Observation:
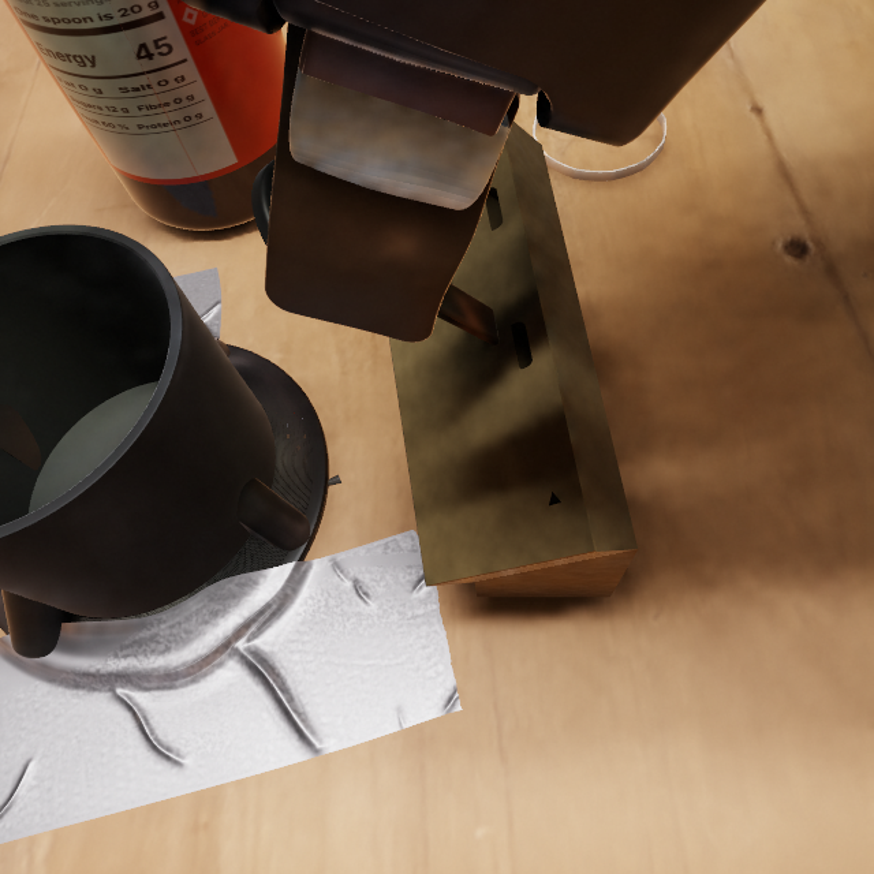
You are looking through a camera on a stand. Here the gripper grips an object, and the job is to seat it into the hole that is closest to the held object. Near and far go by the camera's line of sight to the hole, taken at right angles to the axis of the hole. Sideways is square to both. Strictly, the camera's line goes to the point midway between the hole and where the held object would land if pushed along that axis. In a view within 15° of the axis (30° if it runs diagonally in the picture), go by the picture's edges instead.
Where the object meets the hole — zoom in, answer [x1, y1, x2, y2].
[400, 270, 560, 430]
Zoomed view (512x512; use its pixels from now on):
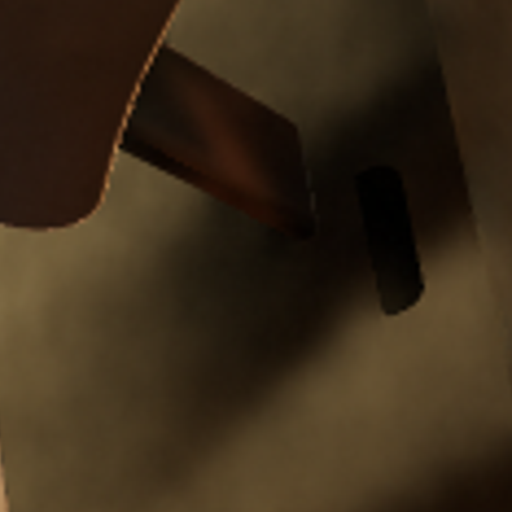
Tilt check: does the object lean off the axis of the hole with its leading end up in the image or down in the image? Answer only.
Down
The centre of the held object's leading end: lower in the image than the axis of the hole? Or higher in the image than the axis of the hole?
Higher
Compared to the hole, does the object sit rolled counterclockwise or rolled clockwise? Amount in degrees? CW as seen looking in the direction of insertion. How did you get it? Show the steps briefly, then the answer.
Across its leading end, its midline runs from [294, 187] to [313, 178]
Matched to the hole, that would run from [294, 186] to [313, 178]
So it's rolled about 1° counterclockwise
So: Counterclockwise, 1°
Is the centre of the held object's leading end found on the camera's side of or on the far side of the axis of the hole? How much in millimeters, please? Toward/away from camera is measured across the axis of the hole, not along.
Far side, 1.9 mm
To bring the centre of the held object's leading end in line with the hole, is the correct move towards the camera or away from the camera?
Towards
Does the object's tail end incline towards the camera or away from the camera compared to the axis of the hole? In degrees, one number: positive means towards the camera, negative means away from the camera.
2
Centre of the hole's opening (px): [390, 237]
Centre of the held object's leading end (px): [303, 182]
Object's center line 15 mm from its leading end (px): [162, 102]
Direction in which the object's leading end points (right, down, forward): [0.60, 0.17, 0.78]
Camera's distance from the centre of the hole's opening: 13.6 cm
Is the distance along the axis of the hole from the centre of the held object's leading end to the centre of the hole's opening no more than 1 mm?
No
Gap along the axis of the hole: 7.8 mm
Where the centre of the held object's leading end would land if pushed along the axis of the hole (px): [374, 210]
